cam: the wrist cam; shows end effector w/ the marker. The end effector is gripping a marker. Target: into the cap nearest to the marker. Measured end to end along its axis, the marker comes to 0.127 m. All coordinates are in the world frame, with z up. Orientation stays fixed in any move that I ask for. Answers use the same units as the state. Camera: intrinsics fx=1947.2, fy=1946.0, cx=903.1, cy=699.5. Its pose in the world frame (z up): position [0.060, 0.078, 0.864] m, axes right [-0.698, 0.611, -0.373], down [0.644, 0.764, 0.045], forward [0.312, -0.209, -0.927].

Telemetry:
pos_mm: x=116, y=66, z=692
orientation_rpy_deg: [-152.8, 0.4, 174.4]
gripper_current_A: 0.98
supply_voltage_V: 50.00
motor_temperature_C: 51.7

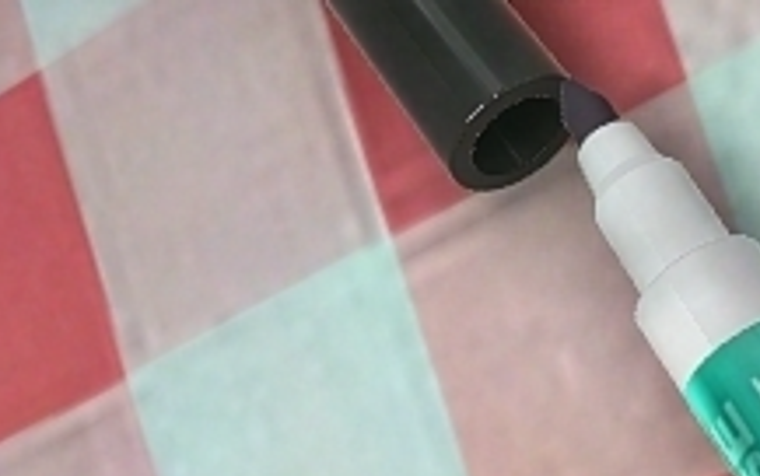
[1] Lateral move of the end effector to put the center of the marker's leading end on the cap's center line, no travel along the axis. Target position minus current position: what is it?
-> x=8, y=0, z=-2
